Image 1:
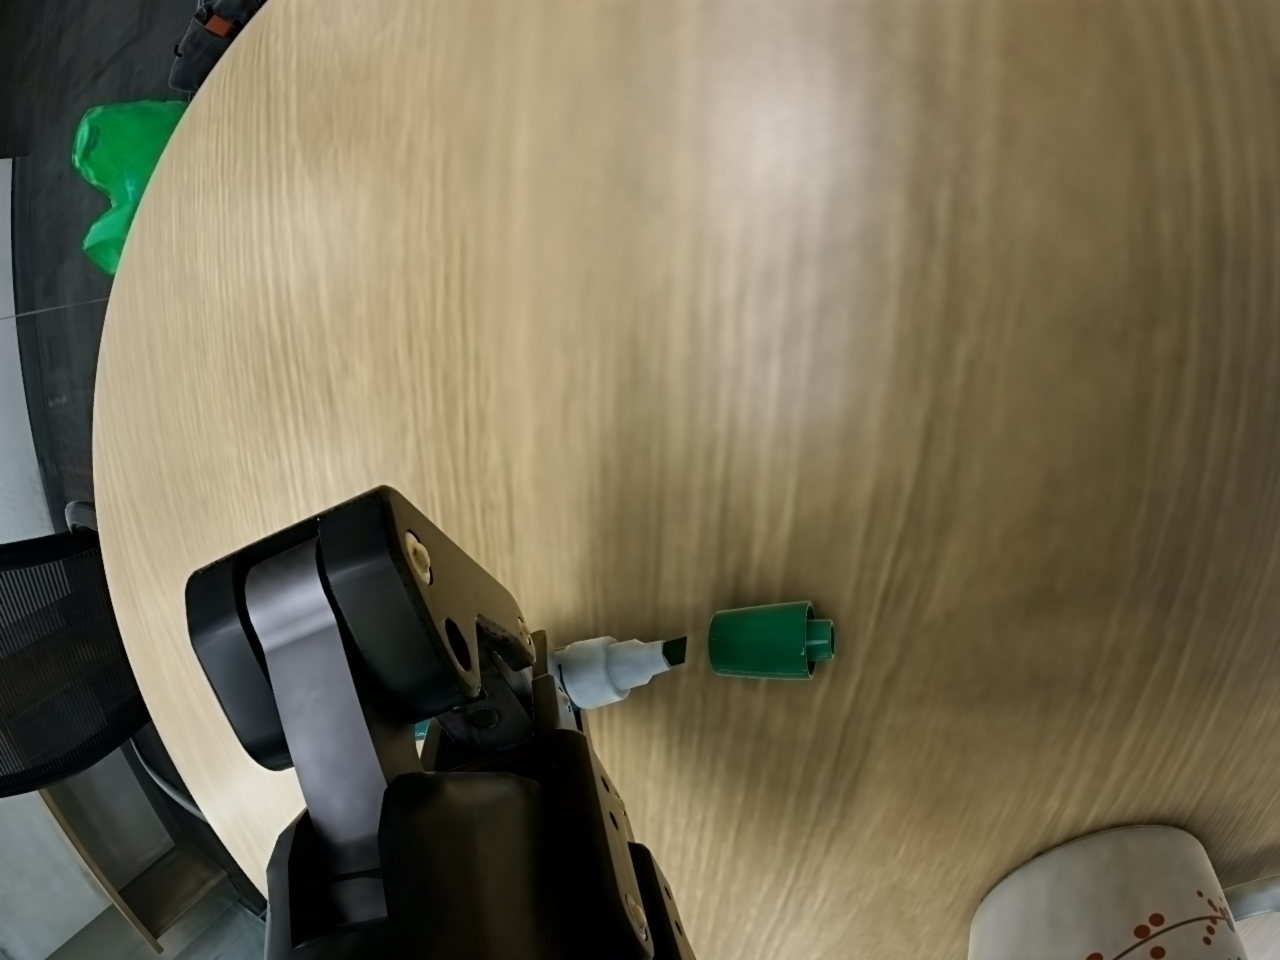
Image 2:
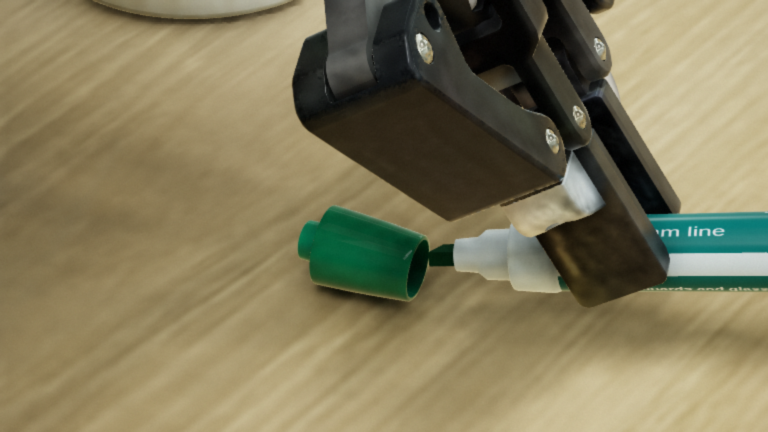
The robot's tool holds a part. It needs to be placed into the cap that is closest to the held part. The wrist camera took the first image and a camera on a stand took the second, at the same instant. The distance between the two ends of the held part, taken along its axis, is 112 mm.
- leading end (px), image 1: (689, 645)
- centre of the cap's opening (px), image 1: (717, 643)
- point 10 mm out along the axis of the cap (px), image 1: (679, 643)
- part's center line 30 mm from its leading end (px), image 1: (576, 673)
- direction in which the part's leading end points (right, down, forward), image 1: [0.91, -0.32, -0.27]
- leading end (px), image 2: (429, 257)
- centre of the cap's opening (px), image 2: (417, 268)
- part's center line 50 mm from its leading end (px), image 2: (651, 254)
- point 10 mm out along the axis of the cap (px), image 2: (458, 279)
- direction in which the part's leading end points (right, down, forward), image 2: [-0.97, 0.01, 0.25]
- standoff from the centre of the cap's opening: 4.3 mm
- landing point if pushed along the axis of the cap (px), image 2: (412, 252)
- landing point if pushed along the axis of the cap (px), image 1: (706, 645)

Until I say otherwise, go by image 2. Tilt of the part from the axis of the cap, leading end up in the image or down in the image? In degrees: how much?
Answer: down, 14.7°

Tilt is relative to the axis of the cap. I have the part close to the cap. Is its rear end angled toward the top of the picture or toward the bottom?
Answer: Top

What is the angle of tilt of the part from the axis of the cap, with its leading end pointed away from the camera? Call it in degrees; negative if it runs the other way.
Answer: -1.7

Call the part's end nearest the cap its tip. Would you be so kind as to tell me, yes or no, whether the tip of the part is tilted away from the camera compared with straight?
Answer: No

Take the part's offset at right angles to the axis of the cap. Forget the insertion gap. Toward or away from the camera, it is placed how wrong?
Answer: Too much toward the camera

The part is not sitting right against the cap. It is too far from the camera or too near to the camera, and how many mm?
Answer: Too near to the camera, by 7.9 mm.

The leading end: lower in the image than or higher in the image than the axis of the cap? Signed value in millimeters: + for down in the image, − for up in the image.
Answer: -3.2

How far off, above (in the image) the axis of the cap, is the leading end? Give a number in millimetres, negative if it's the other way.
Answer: 3.2

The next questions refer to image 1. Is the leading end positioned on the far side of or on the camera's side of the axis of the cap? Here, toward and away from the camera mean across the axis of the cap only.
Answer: camera's side
